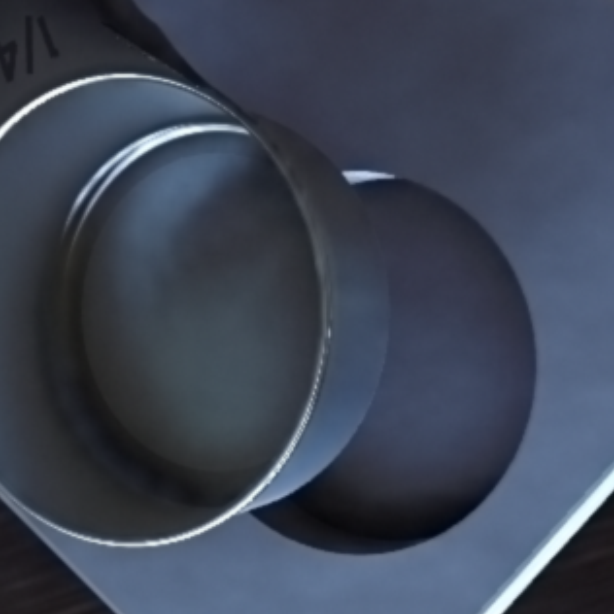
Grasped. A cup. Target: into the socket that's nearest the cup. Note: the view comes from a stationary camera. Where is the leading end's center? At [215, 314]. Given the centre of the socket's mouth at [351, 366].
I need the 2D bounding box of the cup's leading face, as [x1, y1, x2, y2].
[54, 113, 393, 508]
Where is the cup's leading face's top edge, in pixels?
[203, 114]
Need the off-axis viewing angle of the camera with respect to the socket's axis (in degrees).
21
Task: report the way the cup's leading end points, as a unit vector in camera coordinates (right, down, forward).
[0.45, -0.15, 0.88]
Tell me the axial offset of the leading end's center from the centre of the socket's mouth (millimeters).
27.8
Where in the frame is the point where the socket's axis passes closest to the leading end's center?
[279, 374]
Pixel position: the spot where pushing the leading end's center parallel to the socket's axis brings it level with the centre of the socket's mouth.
[293, 312]
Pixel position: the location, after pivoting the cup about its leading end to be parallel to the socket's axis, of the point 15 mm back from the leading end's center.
[167, 316]
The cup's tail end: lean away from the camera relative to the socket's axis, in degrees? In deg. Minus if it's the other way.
+4
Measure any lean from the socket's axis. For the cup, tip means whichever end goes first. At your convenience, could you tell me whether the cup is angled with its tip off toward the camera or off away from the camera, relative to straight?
Toward
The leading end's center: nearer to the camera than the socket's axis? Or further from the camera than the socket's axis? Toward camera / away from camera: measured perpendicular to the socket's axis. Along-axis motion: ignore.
further
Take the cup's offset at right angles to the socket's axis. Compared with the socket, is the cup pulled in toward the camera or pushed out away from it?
Pushed out
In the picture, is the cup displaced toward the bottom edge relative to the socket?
No
